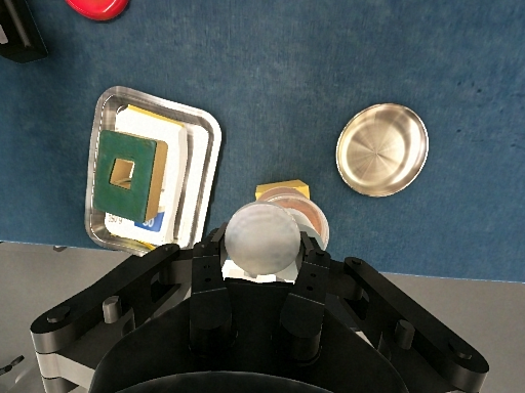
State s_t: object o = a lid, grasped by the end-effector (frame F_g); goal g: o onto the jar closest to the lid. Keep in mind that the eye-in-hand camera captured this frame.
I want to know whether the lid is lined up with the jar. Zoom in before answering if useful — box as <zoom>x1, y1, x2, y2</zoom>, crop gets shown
<zoom>180, 110, 390, 320</zoom>
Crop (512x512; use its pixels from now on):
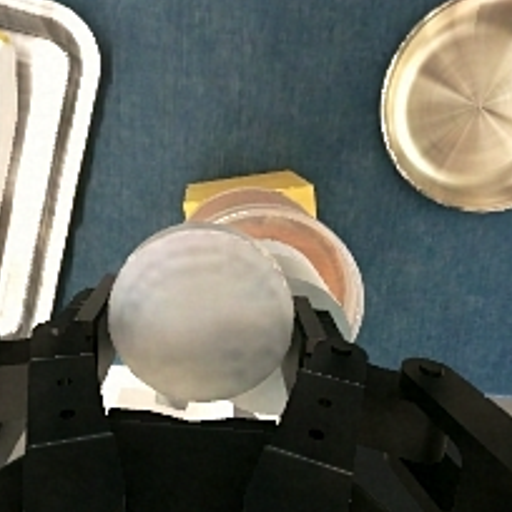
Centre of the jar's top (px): (276, 348)
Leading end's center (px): (201, 305)
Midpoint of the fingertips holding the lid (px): (201, 313)
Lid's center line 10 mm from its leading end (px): (200, 320)
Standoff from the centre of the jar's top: 4.4 mm
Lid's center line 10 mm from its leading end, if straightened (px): (201, 320)
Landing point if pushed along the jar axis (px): (201, 300)
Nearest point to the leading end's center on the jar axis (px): (278, 355)
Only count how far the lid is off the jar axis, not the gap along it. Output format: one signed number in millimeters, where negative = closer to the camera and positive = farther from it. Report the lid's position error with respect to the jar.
-20.2
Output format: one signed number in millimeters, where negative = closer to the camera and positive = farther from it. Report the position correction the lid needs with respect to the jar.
20.2
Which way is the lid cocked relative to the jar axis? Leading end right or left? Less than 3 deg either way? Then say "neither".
neither
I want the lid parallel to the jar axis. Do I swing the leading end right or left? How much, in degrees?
Left, 1 deg
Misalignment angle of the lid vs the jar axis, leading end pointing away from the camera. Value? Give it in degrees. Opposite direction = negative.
1
